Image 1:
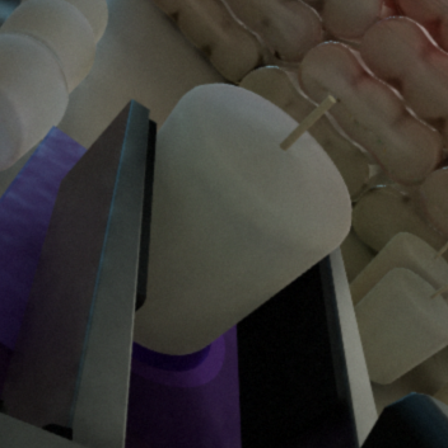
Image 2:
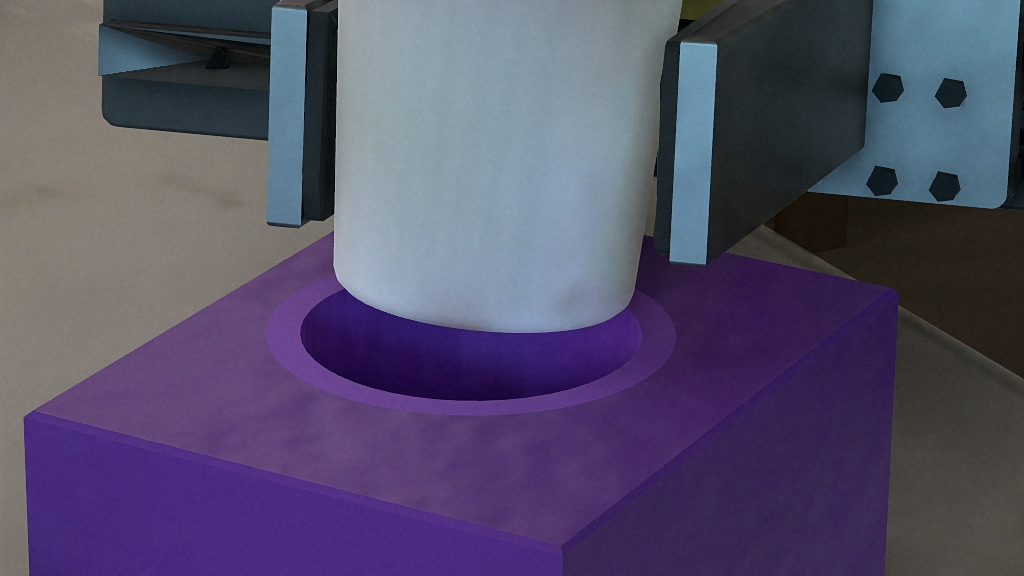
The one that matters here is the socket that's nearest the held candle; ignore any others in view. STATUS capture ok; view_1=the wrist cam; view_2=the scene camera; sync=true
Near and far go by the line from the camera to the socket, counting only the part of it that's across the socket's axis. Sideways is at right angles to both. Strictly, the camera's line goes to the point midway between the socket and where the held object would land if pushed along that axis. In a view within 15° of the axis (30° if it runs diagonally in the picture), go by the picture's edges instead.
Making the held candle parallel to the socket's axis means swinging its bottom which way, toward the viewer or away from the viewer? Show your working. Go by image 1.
If it were straight, the held candle would be seen about 59° from end-on
It's seen about 51° from end-on
Its top leans 59 - 51 = 8° toward the viewer, so its bottom points away from the viewer
Final answer: Toward
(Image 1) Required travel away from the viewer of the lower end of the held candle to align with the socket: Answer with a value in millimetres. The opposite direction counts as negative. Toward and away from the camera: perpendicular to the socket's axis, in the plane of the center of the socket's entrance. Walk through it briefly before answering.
Image 1: bottom at (147, 289), socket at (139, 297)
Image 2: bottom at (482, 293), socket at (471, 331)
Let g be the gap along the axis, d the offset away from image 1's camera, and s the offset to the right in image 1
s ≈ 0.1 mm
In image 1 it looks 2.4 mm out along the axis: 0.85 g + 0.53 d = 2.4
In image 2 it looks 4.3 mm out along the axis: 0.92 g - 0.28 d + 0.27 s = 4.3
Solving: g = 4.0 mm, d = -2.0 mm
Final answer: 2.0
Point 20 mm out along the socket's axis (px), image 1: (195, 235)
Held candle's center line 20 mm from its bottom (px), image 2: (498, 123)
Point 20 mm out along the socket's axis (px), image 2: (472, 167)
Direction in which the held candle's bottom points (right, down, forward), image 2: [-0.09, 0.96, 0.27]
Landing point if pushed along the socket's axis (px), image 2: (481, 326)
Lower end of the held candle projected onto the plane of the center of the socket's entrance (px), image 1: (136, 301)
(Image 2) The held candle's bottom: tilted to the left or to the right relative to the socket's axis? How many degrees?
5 deg left
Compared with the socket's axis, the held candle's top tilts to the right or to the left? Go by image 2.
Right
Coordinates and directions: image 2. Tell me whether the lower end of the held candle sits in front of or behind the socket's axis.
Behind
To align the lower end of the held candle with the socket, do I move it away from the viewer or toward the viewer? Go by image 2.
Toward
